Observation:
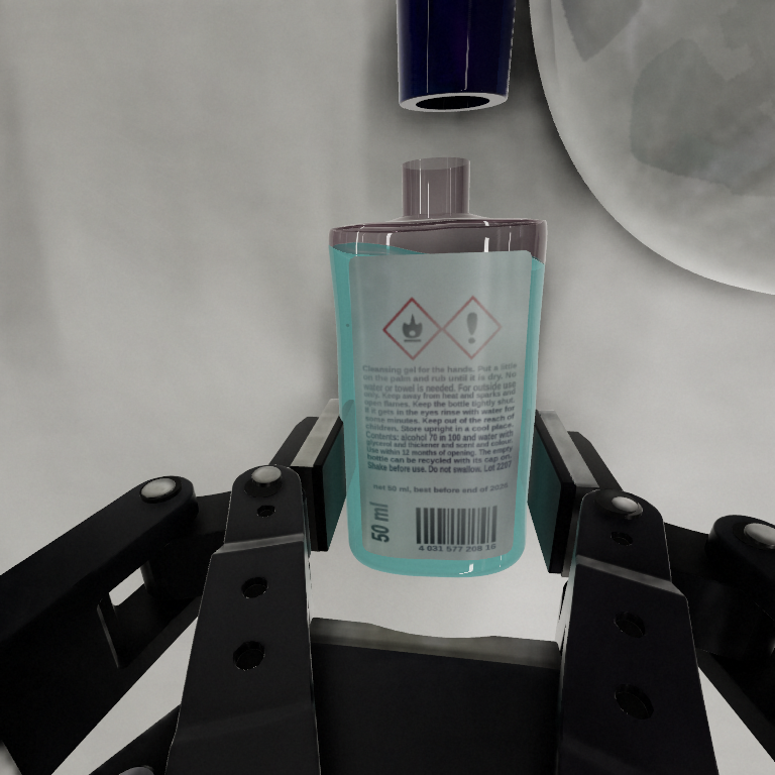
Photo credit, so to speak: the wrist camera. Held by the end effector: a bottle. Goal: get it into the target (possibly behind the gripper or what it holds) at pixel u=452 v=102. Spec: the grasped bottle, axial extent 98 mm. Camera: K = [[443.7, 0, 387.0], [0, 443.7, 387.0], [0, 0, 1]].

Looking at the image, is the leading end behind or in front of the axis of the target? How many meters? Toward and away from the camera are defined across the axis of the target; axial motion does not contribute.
0.0009 m behind
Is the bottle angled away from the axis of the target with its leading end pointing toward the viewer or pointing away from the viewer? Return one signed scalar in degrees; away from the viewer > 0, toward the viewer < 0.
+5.4
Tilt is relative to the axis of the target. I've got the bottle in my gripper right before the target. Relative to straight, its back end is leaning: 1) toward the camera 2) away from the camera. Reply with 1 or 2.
1
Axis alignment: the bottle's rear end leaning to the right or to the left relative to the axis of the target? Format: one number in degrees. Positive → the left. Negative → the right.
-0.4
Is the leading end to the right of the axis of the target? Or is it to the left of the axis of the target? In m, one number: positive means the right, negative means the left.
-0.0035
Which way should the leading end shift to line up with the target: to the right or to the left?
right
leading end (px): (435, 164)
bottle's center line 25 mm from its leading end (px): (435, 280)
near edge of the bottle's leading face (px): (434, 157)
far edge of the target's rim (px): (451, 109)
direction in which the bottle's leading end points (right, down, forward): [-0.03, -0.95, -0.30]
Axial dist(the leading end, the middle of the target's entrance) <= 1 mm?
no
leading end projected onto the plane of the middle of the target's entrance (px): (435, 104)
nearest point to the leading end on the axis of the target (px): (451, 162)
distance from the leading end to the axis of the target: 0.0036 m
